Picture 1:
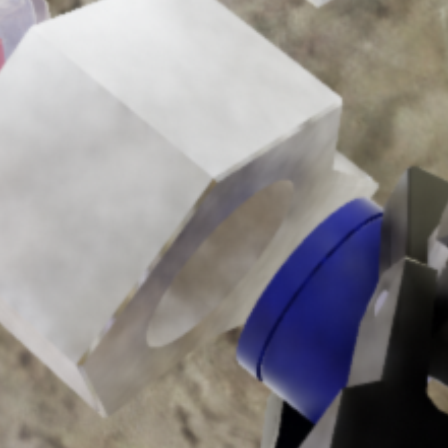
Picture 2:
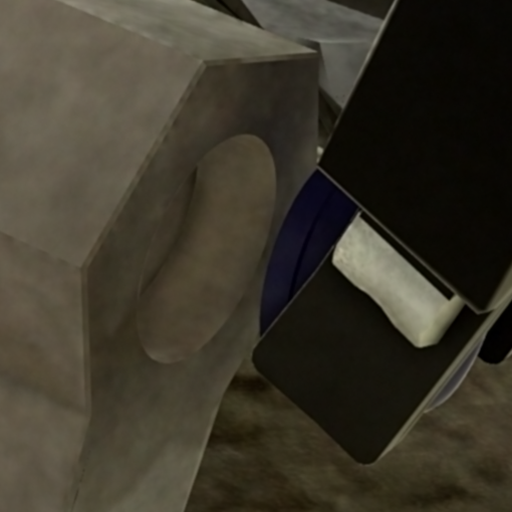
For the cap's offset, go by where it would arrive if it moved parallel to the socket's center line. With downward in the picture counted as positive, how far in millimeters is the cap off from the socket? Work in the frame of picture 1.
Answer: -6.2 mm
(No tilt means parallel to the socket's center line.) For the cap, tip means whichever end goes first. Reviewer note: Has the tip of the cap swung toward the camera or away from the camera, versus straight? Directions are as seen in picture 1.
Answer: The tip has swung 5° away from the camera.
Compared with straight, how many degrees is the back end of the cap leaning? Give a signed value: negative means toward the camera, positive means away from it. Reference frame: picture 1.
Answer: -5°
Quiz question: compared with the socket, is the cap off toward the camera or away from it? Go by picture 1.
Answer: Toward it
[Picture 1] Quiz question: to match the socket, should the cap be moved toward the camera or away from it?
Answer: Away from it
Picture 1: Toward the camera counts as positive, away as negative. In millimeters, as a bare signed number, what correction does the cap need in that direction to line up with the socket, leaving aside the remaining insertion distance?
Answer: -4.2
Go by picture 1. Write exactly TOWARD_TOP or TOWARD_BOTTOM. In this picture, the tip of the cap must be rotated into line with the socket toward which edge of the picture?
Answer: TOWARD_TOP
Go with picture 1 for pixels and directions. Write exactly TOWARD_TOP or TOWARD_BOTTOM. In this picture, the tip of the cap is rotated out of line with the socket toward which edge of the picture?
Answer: TOWARD_BOTTOM
